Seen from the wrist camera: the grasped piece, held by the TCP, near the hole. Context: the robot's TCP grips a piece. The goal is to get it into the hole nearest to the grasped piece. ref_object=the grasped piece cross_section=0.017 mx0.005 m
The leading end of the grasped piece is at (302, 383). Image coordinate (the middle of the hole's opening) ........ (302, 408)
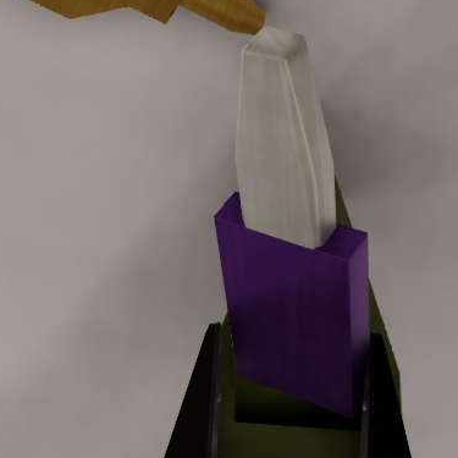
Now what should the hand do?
Tilt the piece's back end 7 degrees right, pivoting on its leading end. Turn it 27 degrees counterclockwise, as seen from its back end. Then push it straight in.

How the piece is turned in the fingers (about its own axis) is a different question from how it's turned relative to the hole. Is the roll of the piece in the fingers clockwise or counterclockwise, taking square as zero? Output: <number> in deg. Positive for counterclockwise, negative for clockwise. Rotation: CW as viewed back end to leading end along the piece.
-26
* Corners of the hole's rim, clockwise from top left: (236, 385), (370, 395), (371, 431), (233, 422)
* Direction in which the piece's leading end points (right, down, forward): [0.12, 0.69, 0.72]
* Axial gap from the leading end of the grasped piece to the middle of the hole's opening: 5.6 mm
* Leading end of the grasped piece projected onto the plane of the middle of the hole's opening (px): (299, 409)
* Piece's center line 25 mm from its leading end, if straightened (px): (318, 246)
